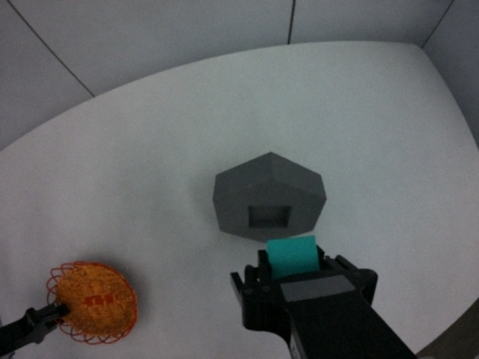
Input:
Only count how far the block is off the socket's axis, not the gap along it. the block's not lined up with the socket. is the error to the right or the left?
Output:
to the right
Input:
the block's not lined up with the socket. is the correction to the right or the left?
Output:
to the left
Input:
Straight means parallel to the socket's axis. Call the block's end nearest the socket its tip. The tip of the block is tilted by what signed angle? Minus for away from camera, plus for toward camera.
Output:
+13°
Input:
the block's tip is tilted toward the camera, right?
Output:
yes
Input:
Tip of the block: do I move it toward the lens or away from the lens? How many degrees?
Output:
Away from the lens, 13°
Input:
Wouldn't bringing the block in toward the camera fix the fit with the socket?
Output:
No
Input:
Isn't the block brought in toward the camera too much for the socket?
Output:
Yes
